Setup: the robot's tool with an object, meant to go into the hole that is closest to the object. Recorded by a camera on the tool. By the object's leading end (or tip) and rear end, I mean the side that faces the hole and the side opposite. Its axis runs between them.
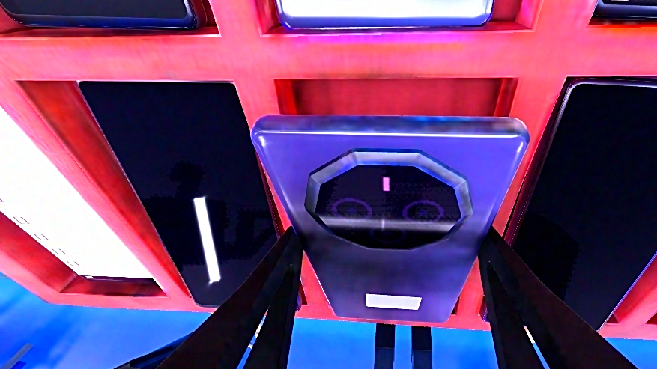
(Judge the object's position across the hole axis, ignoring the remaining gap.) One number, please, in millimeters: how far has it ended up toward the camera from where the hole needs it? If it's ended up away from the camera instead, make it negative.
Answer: +2.3 mm
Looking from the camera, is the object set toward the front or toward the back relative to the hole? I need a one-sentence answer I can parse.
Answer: It is set toward the front.
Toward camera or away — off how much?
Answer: 2.3 mm toward the camera.
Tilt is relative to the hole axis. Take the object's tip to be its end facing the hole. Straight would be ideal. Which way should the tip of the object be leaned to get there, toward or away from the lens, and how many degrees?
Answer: Away from the lens, 10.5°
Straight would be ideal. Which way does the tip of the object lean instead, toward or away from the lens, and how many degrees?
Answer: Toward the lens, 10.5°
